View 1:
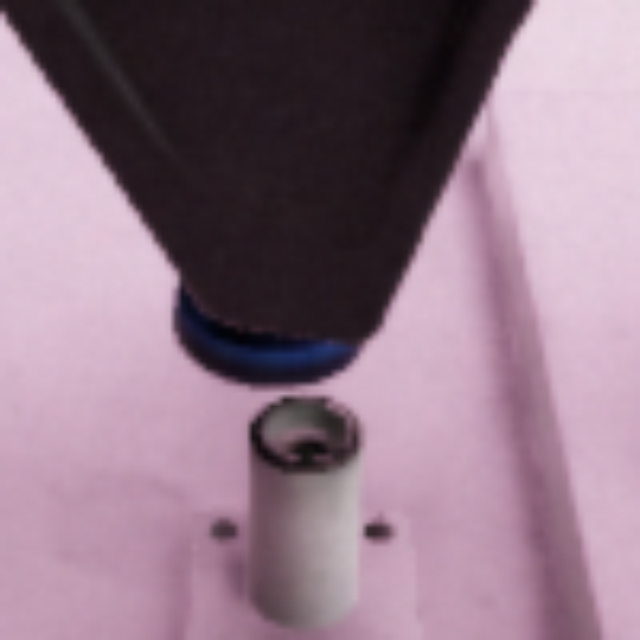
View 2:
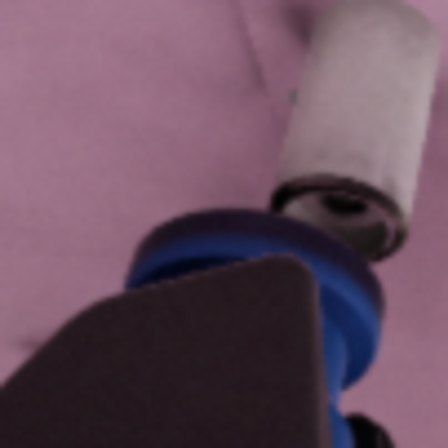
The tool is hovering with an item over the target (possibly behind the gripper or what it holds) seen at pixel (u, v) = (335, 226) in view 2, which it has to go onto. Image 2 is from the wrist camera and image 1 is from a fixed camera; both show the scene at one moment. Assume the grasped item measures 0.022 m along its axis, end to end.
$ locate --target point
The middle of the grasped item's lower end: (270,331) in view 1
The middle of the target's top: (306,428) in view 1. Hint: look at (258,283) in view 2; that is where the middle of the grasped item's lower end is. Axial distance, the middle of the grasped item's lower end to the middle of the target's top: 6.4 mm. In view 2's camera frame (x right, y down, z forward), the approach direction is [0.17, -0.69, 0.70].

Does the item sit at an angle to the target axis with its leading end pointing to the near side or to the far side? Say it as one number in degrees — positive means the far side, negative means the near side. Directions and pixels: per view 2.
+1.4
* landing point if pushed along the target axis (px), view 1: (269,401)
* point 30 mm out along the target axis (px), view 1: (315,70)
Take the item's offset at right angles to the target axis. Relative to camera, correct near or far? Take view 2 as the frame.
Far
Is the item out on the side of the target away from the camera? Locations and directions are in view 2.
No
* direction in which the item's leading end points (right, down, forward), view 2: [0.14, -0.68, 0.72]
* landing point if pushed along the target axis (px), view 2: (281,193)
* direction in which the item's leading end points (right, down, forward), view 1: [-0.05, 0.92, 0.38]
